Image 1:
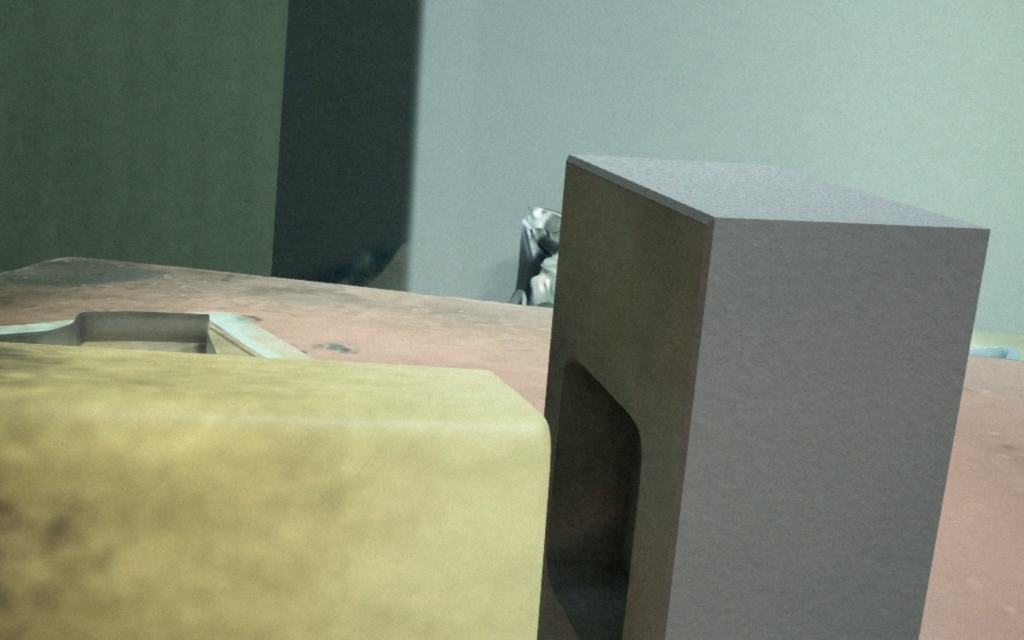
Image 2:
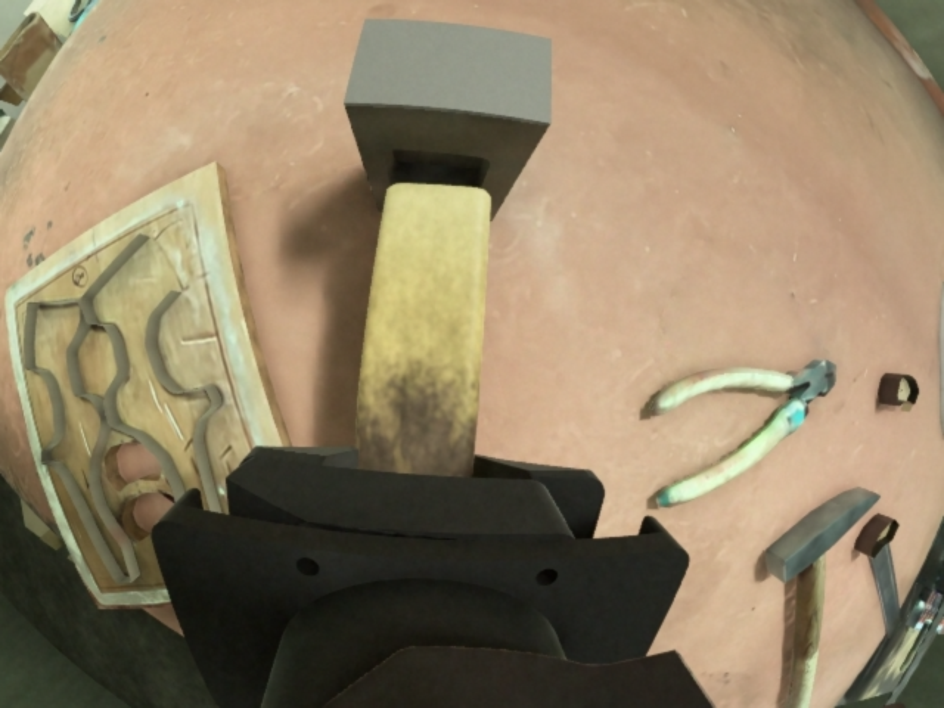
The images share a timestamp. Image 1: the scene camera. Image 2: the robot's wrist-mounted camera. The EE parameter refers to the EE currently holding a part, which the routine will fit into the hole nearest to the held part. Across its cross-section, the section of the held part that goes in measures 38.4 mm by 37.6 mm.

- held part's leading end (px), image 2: (441, 201)
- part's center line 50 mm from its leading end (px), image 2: (428, 331)
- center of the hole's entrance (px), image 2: (435, 173)
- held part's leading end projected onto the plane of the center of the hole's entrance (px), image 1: (595, 518)
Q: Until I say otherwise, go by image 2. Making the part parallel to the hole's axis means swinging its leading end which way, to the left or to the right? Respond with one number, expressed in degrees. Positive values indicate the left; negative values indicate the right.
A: 1
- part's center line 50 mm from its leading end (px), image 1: (144, 518)
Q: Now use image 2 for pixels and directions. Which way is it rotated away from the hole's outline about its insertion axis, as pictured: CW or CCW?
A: CCW
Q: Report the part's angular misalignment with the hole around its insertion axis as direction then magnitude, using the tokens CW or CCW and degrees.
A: CCW 7
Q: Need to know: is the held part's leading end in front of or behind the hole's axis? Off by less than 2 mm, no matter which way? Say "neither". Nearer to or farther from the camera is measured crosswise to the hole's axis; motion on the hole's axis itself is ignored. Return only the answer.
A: neither
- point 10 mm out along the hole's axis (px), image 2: (433, 197)
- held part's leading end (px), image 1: (516, 519)
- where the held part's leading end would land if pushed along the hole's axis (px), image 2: (444, 174)
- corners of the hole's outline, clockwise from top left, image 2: (382, 148), (492, 158), (478, 195), (390, 187)
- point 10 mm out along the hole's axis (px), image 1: (521, 513)
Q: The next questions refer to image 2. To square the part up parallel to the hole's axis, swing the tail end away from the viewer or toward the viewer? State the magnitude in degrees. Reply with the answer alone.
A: away, 1°
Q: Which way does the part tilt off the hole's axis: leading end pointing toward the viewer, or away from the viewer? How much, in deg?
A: away, 1°
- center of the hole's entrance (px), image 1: (588, 512)
